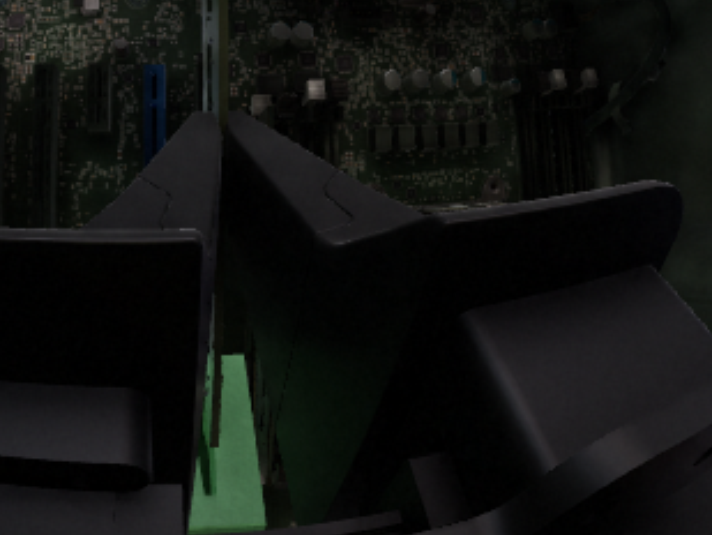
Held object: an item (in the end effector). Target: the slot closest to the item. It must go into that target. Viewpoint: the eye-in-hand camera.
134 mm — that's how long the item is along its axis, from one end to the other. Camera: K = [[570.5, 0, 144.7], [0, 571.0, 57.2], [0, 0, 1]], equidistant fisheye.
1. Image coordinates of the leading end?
x=209, y=406
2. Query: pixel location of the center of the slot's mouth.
x=206, y=441
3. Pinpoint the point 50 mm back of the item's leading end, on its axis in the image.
x=214, y=220
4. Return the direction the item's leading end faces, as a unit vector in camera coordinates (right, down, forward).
[0.02, 1.00, 0.08]
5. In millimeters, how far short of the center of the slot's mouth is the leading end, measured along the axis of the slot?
10.6 mm
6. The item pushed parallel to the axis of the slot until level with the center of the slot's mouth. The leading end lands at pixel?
x=207, y=428
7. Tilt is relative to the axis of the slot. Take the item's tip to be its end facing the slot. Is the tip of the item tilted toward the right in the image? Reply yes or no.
yes
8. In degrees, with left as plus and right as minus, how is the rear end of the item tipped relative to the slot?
+2°
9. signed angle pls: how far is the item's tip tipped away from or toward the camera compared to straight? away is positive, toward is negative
-16°
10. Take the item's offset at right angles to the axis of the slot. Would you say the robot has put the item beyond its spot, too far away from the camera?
Yes
